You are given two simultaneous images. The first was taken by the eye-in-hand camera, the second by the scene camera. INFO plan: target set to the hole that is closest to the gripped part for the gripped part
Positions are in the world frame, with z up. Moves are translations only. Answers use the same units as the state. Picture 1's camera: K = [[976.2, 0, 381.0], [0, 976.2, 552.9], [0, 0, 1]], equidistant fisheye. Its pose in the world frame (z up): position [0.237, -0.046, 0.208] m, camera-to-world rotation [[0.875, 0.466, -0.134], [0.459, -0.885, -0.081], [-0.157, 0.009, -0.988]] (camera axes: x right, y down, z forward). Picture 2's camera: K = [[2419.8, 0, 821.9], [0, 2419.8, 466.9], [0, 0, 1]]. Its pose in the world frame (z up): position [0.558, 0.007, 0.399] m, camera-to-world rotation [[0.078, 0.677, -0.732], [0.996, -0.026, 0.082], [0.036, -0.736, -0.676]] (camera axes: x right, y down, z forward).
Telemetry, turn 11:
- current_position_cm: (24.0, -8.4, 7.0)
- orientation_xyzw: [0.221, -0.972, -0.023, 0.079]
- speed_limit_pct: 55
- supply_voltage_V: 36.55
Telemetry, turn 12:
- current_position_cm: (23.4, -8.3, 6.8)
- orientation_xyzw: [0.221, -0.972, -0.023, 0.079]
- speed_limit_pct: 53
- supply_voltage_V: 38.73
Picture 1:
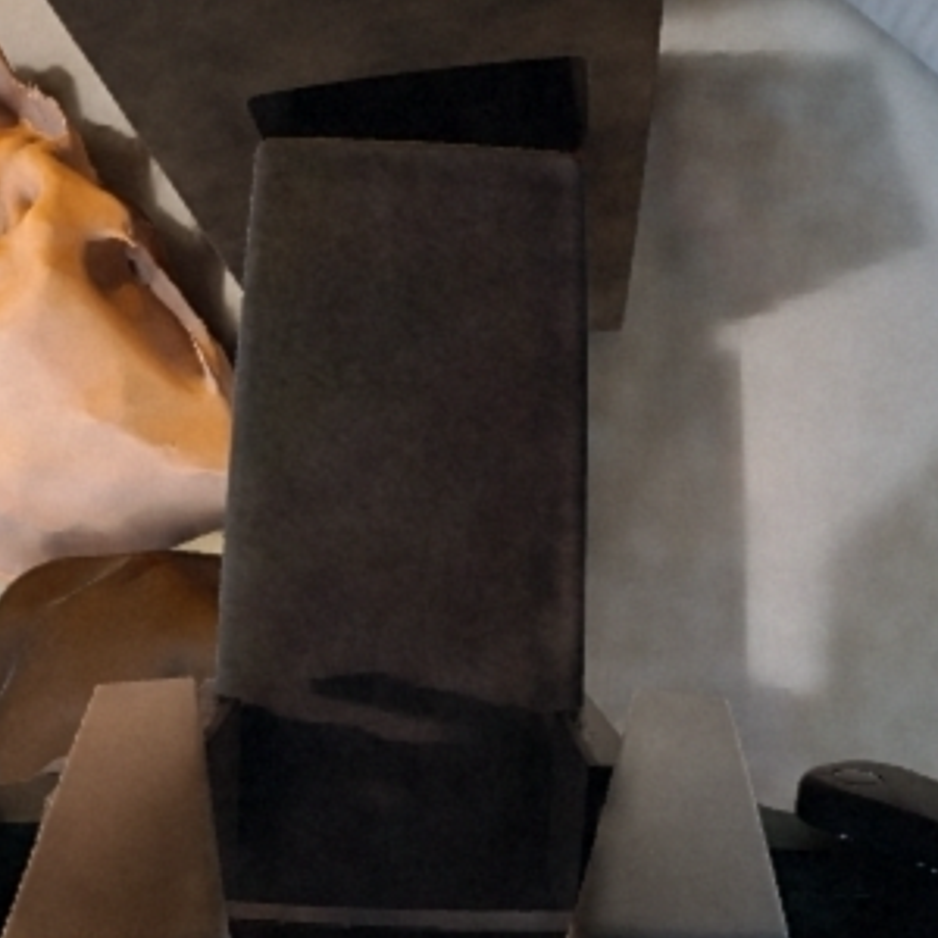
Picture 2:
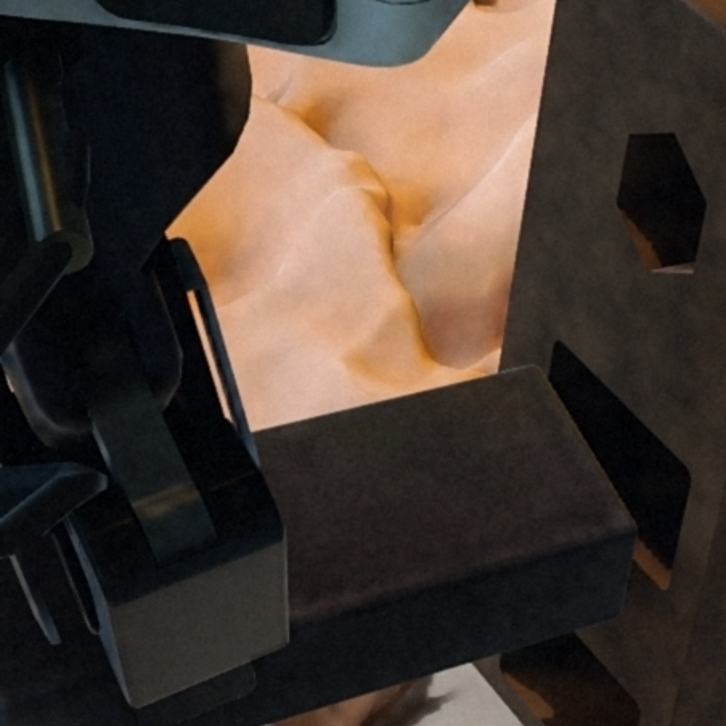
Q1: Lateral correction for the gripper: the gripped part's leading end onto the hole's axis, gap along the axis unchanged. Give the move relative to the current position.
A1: (0.1, 0.3, 0.7)
